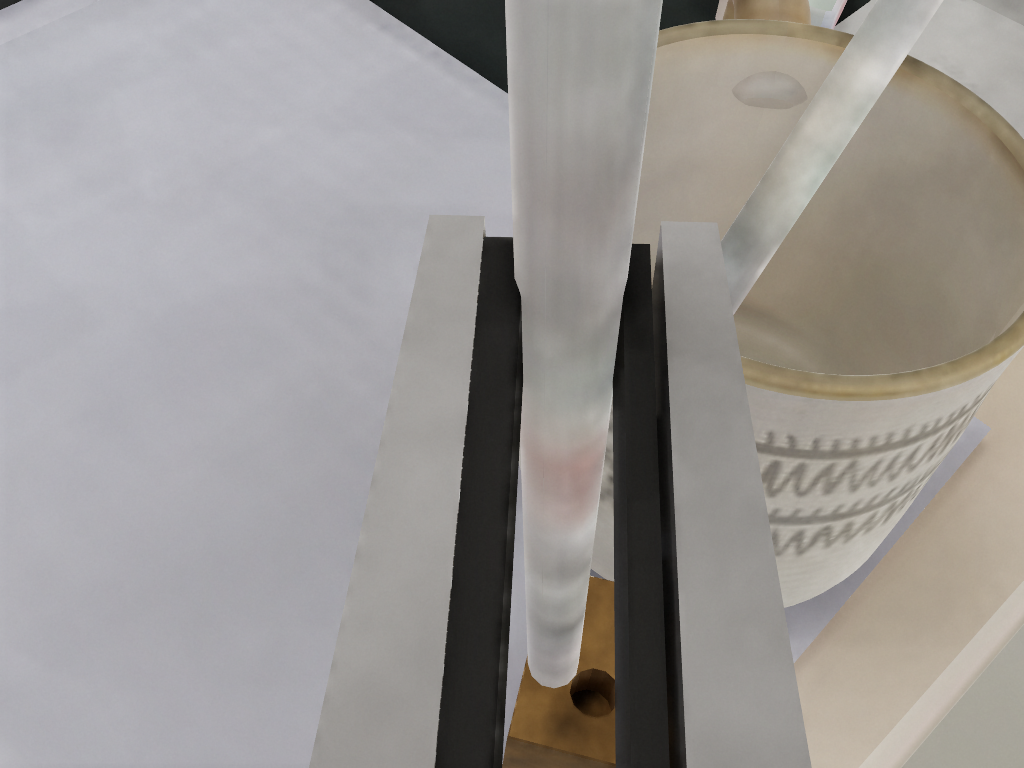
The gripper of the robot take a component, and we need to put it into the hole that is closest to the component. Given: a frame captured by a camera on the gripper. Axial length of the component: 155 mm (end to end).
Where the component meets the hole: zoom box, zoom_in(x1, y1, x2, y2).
zoom_in(430, 548, 650, 768)
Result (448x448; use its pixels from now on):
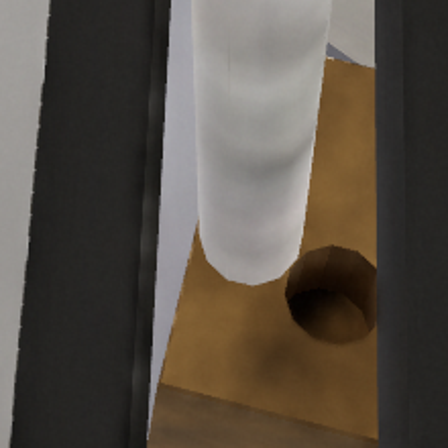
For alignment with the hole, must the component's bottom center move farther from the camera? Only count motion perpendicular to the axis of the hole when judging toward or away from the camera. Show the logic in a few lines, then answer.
Bottom at x=250, y=238, hole at x=335, y=294
Gap along the axis ≈ 16.5 mm
Pushed straight in, it lands at x=232, y=313
Its miss has a component of 50.5 px closer to the camera
Scale that way ≈ 11.46 px/mm
Offset = 50.5 / 11.46 = 4.4 mm
=> yes
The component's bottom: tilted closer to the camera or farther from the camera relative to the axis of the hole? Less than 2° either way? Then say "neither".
farther
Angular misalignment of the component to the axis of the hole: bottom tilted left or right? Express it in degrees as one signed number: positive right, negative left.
2
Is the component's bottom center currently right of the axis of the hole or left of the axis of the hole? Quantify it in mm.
left, 7.8 mm
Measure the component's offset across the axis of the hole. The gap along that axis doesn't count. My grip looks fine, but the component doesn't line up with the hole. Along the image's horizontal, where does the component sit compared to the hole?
To the left of it.
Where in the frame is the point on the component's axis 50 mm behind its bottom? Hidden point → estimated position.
x=261, y=17
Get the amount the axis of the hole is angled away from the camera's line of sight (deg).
22°
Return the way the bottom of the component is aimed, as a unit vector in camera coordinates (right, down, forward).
[0.02, 0.48, 0.87]
